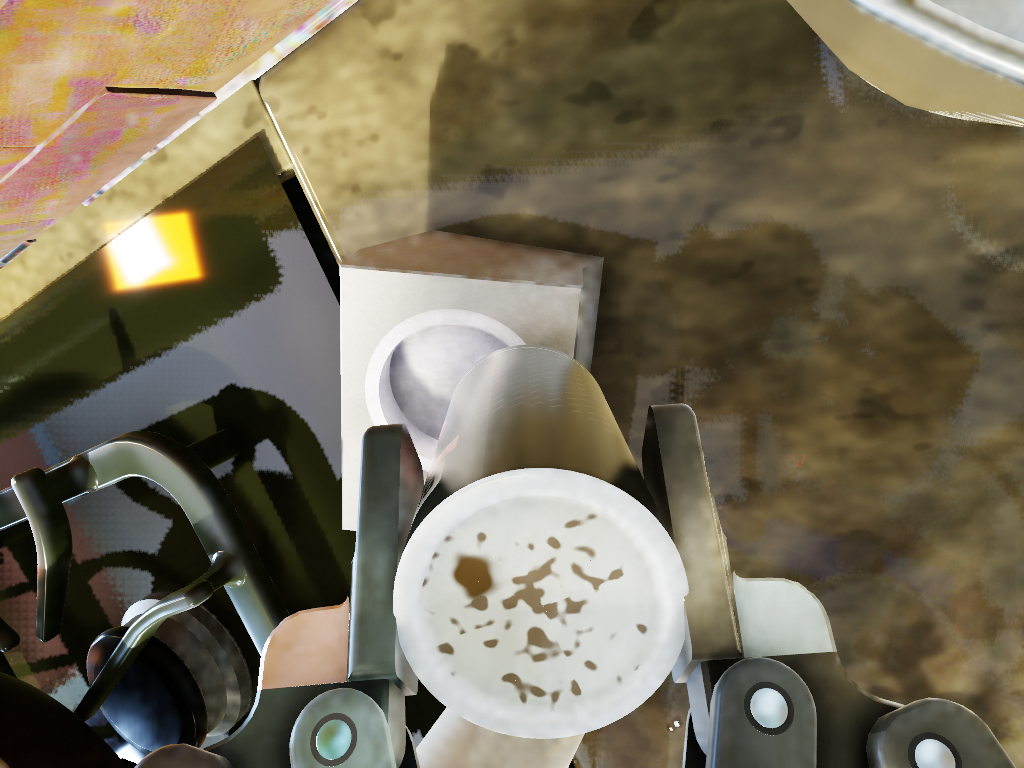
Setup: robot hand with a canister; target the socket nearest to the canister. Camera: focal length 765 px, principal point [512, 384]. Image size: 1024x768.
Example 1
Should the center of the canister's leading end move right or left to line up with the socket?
Left
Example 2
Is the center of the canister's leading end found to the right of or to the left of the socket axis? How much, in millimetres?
19.6 mm right
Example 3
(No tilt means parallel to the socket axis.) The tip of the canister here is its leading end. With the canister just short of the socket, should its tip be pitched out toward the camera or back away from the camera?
Out toward the camera
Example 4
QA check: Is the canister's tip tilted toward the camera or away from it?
The tip is tilted 9° away from the camera.
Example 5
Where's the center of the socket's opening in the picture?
[455, 396]
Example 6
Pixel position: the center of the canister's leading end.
[528, 421]
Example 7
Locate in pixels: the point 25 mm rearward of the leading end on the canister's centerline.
[529, 453]
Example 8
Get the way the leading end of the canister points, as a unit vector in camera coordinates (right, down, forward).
[0.01, -0.23, 0.97]
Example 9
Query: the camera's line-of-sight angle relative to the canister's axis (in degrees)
16
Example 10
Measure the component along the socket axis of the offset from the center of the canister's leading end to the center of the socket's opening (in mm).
9.0
